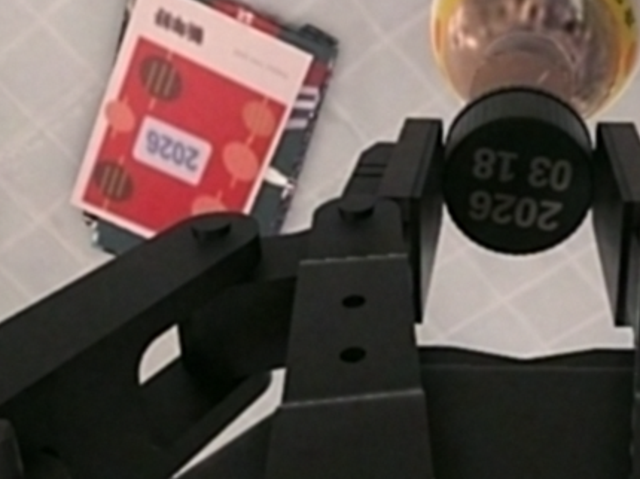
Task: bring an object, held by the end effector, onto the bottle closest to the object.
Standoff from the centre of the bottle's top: 34 mm
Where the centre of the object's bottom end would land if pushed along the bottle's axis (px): (531, 93)
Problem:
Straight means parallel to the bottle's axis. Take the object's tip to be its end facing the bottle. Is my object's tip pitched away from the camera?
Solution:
Yes.
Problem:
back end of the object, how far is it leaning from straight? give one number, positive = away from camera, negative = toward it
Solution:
-4°
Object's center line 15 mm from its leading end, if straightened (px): (510, 190)
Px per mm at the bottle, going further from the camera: 3.8
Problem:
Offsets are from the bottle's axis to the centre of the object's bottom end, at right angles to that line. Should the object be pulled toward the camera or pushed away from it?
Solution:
pushed
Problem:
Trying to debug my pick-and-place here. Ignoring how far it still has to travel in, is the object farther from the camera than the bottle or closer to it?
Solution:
Closer
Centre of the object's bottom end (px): (518, 154)
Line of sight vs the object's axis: 23°
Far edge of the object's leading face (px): (503, 220)
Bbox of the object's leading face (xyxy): [443, 83, 593, 222]
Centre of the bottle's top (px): (519, 101)
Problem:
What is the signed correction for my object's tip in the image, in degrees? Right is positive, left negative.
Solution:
5°
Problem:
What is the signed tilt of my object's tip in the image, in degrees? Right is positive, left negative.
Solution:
-5°
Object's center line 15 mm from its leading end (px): (518, 186)
